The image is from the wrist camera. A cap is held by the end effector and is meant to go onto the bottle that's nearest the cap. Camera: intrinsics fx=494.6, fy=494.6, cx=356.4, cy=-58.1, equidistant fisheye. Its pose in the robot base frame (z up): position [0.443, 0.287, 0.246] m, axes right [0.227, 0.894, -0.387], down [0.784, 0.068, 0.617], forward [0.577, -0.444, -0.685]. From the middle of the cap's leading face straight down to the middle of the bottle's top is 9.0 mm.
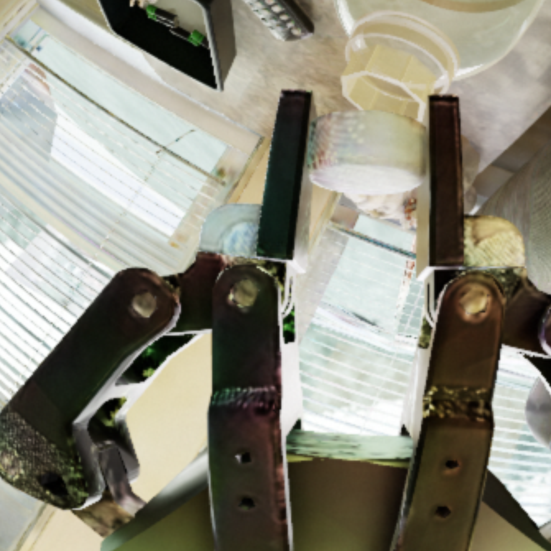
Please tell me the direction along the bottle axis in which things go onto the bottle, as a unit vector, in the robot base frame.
[0.00, 0.00, -1.00]

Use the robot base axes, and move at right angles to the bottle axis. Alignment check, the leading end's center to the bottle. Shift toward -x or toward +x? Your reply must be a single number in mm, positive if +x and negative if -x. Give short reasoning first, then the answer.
Move to the right ≈ -0.1 mm, along [0.40, 0.92, 0.00]
Move further from the camera ≈ -0.9 mm, along [0.92, -0.40, 0.00]
x: -0.1 × 0.4 + -0.9 × 0.92 = -0.9 mm
Answer: -0.9

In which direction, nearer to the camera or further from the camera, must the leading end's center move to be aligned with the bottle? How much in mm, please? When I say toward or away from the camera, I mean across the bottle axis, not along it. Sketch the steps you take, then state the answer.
Leading end at (367,134), bottle at (382,100)
Gap along the axis ≈ 9.0 mm
Pushed straight on, it lands at (382,101)
Its miss has a component of 1.8 px further from the camera
Scale that way ≈ 2.06 px/mm
Offset = 1.8 / 2.06 = 0.9 mm
Answer: Nearer, 0.9 mm

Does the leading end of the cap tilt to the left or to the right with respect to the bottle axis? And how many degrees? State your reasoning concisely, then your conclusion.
Leading end at (367,134)
10 mm back along its center line: (365,177)
If it were straight, that would be at (349,172)
The difference has a component of 16.4 px to the right
At about 4.75 px/mm, that's 16.4 / 4.75 = 3.5 mm
Its rear end leans asin(3.5 / 10) = 20° that way, so its leading end points to the left
Answer: Left, 20°

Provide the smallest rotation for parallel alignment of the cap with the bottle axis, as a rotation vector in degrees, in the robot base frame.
[18, -9, 0]

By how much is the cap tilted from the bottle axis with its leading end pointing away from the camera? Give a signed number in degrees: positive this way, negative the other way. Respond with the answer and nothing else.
0
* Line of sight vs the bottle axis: 62°
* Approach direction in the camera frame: [0.39, -0.62, 0.69]
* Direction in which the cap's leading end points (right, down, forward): [0.05, -0.71, 0.70]
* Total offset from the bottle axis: 0.9 mm
